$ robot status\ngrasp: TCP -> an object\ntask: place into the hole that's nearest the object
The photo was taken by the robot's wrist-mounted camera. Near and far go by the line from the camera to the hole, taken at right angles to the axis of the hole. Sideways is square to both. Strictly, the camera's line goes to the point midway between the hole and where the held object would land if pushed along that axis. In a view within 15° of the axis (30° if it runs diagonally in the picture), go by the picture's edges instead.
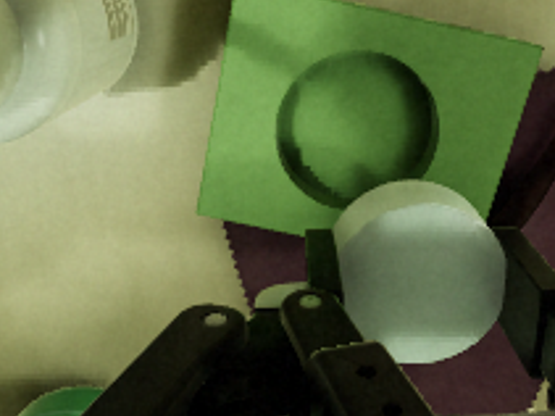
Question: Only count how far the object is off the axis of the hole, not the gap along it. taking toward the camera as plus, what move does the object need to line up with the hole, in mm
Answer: +32 mm

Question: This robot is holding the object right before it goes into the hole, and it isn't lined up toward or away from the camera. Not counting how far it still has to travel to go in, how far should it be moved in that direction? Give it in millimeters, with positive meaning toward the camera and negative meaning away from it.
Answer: +32 mm

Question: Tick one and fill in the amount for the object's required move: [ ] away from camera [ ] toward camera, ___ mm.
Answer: Toward camera, 32 mm

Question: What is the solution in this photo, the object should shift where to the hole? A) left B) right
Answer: A

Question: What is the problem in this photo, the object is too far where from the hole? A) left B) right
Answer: B
